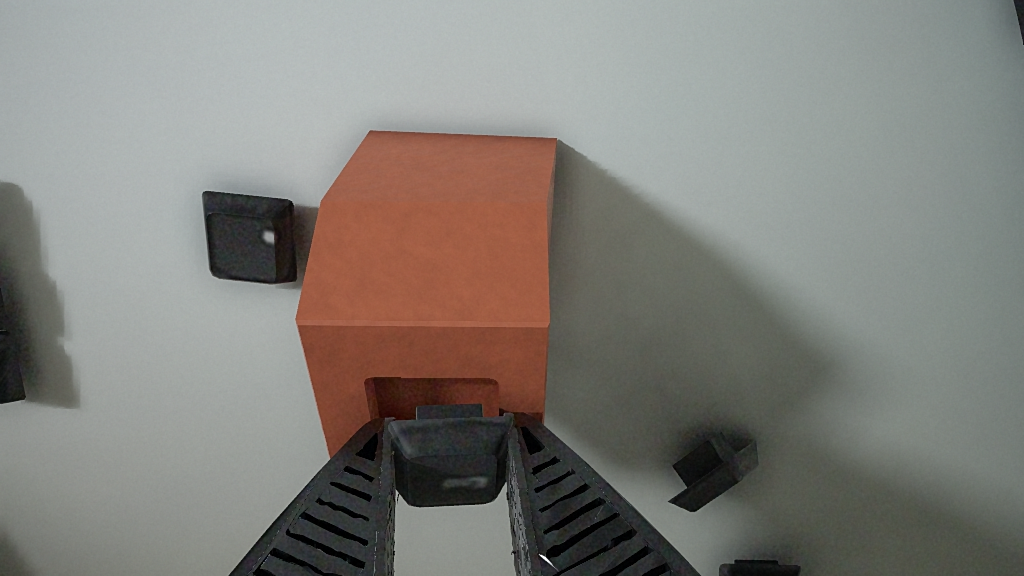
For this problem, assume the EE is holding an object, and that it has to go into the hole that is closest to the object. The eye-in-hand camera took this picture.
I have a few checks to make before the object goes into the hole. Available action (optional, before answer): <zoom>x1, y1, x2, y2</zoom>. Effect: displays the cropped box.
<zoom>350, 220, 670, 540</zoom>
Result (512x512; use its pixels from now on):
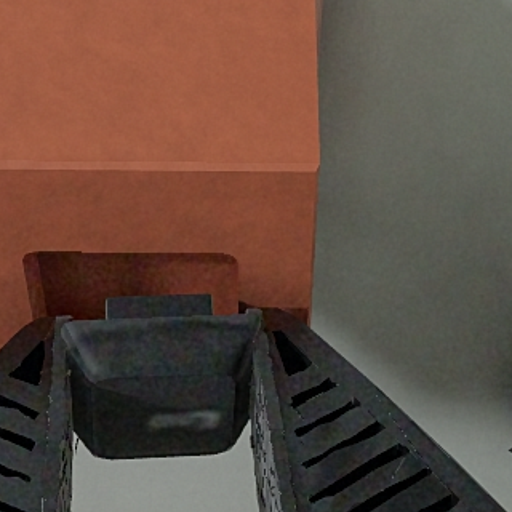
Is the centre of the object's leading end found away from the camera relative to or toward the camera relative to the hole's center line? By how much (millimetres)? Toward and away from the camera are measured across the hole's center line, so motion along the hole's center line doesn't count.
0.4 mm toward
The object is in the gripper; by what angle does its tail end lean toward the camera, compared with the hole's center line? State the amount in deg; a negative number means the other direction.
1
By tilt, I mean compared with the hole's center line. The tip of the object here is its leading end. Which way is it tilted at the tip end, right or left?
left
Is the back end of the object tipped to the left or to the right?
right
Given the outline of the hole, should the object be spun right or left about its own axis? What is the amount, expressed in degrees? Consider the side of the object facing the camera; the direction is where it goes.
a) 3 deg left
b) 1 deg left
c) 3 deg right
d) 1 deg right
a
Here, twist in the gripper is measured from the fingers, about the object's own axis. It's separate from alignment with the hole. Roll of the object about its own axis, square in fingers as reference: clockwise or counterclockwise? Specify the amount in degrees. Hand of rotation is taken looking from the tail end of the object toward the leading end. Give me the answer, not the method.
1 deg clockwise
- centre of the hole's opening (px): x=135, y=315
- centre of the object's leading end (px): x=158, y=326
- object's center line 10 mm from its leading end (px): x=163, y=416
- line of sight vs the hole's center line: 55 deg
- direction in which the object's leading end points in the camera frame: [-0.09, -0.72, 0.68]
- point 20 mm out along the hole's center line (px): x=120, y=503
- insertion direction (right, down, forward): [0.01, -0.73, 0.68]
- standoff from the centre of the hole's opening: 1.4 mm
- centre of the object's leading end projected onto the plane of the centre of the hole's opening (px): x=159, y=314
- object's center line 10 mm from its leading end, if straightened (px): x=152, y=417
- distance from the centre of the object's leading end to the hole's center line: 2.4 mm
